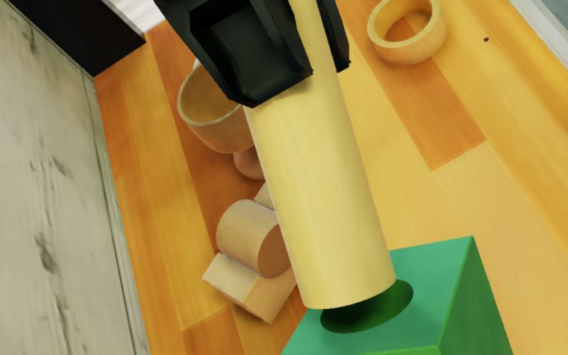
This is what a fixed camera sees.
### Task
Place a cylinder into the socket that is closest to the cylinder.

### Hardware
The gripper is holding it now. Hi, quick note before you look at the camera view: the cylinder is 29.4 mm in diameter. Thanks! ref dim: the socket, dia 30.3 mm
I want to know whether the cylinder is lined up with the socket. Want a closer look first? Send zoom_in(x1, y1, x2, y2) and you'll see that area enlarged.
zoom_in(190, 5, 540, 355)
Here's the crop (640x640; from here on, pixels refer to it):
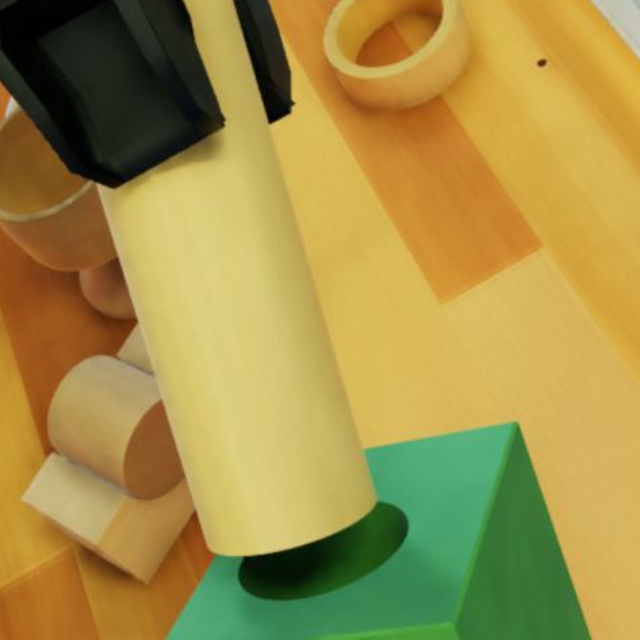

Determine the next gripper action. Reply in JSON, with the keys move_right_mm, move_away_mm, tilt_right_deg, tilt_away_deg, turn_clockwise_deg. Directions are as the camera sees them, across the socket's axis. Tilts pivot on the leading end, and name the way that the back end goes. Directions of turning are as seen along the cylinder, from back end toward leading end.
{"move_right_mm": 3.1, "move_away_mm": 0.9, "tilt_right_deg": -5, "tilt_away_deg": -9, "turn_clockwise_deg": 0}
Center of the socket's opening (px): (322, 548)
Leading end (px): (291, 520)
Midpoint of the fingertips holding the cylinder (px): (194, 160)
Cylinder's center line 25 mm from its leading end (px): (249, 379)
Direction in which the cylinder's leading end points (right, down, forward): [0.29, 0.95, 0.12]
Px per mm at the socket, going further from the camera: 2.7
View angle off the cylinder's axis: 74°
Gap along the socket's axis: 7 mm
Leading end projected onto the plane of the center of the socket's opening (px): (306, 556)
